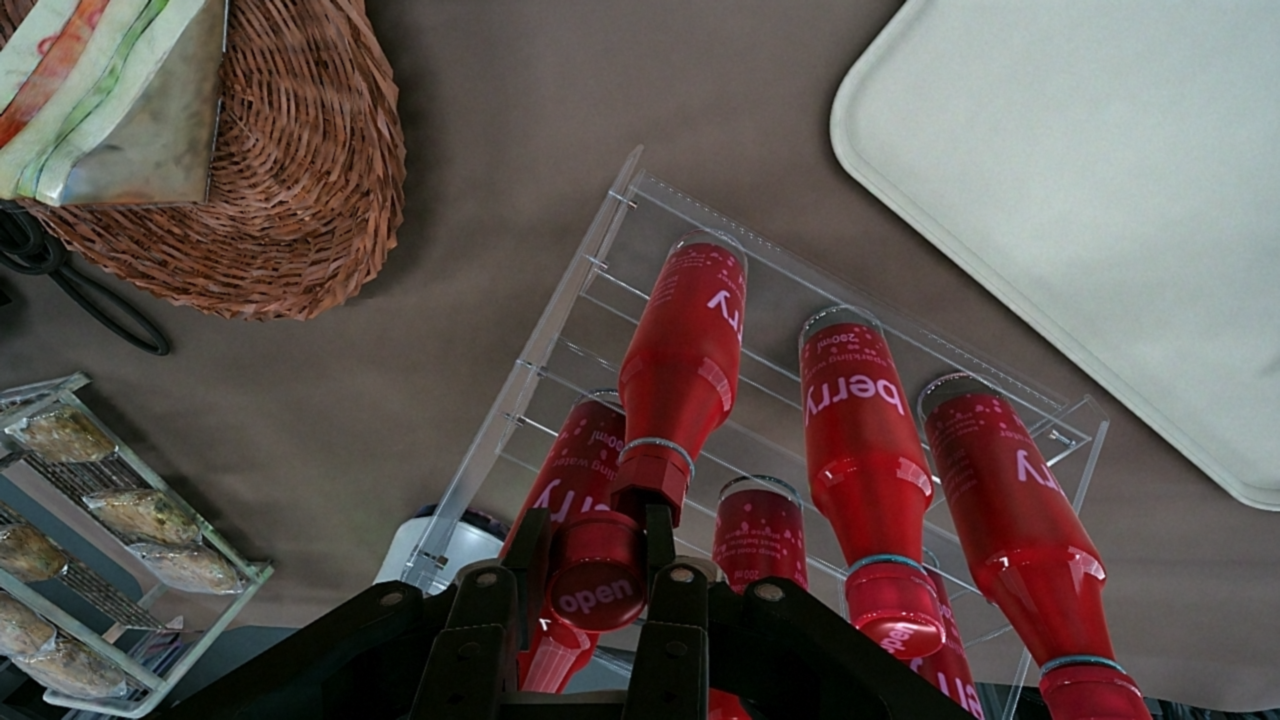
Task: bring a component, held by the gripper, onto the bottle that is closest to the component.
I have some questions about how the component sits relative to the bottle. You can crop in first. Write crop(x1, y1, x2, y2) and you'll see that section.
crop(470, 390, 720, 640)
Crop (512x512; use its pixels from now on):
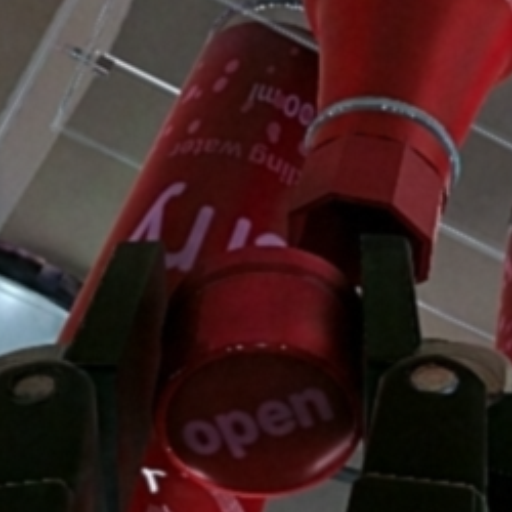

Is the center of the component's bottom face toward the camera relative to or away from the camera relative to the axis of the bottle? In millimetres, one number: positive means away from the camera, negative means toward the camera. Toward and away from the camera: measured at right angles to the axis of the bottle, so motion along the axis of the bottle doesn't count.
3

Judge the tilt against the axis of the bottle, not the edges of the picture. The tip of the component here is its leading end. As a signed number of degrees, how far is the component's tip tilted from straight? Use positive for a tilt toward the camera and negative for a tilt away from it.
-15°

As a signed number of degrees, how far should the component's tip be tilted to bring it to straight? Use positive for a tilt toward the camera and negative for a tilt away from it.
+15°

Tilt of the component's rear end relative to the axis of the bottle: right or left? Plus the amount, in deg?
10° right

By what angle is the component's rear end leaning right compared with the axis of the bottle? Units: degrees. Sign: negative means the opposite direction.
10
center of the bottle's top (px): [358, 246]
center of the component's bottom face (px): [266, 327]
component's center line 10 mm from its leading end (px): [262, 380]
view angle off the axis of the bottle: 52°
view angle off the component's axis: 42°
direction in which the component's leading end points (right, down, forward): [-0.02, -0.37, 0.93]
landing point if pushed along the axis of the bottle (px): [293, 241]
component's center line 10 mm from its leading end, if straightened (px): [246, 390]
